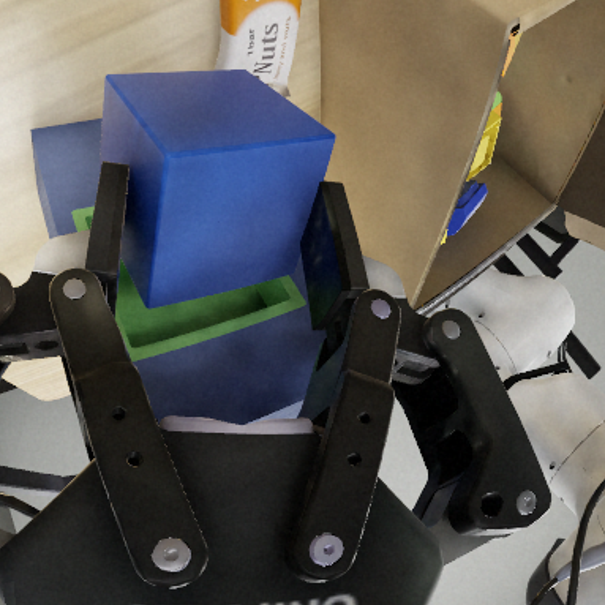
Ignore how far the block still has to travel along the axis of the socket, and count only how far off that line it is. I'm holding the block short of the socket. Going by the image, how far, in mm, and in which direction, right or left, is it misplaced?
2 mm, right

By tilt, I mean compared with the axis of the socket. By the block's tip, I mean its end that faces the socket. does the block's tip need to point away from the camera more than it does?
yes

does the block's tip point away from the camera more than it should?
no

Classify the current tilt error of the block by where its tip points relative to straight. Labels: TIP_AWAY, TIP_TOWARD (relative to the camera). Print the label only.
TIP_TOWARD
